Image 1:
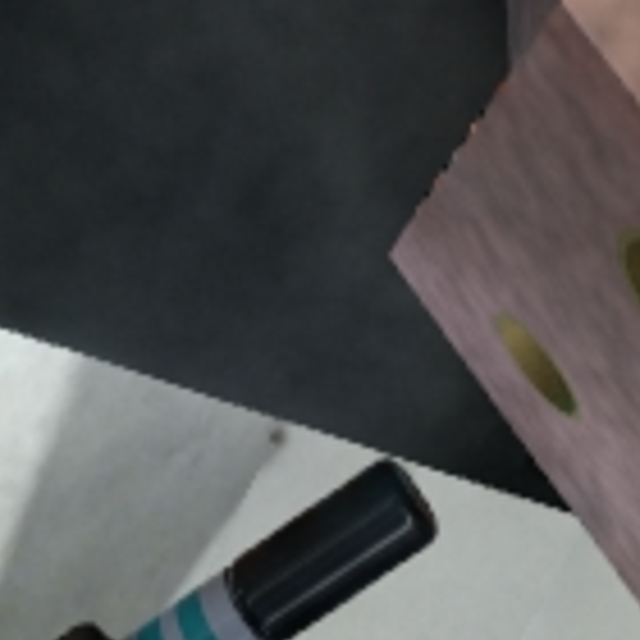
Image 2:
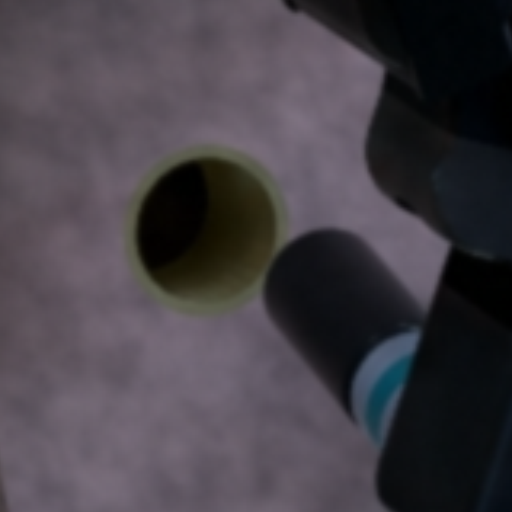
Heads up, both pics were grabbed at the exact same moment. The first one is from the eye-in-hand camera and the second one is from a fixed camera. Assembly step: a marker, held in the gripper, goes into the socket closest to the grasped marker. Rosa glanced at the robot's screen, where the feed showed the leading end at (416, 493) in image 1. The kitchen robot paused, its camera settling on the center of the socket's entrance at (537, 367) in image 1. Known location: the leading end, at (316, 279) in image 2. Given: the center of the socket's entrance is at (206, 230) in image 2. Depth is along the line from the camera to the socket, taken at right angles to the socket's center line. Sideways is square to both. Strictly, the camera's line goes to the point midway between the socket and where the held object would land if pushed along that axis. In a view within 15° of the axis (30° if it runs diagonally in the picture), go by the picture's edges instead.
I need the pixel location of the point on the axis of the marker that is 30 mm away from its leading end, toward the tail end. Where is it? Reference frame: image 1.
(226, 623)
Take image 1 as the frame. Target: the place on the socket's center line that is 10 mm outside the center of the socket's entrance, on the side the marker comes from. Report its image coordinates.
(476, 412)
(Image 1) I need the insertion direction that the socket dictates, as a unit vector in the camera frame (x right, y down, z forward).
[0.81, -0.54, 0.21]
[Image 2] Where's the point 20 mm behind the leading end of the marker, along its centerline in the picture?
(388, 363)
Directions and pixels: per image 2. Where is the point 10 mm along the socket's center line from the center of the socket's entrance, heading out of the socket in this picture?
(237, 244)
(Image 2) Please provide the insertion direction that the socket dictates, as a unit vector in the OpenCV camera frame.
[-0.36, -0.18, 0.92]
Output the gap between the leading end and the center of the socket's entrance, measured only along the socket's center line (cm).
2.20 cm
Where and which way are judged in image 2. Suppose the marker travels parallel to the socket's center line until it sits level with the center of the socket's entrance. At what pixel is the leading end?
(247, 249)
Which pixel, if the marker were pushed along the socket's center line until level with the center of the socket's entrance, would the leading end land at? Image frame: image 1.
(549, 393)
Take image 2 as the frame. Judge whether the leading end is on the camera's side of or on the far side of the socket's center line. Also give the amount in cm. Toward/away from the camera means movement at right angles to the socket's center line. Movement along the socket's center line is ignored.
Far side, 0.48 cm
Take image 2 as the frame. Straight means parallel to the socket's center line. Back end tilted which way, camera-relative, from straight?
Away from the camera.
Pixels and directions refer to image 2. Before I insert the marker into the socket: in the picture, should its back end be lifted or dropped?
Lifted
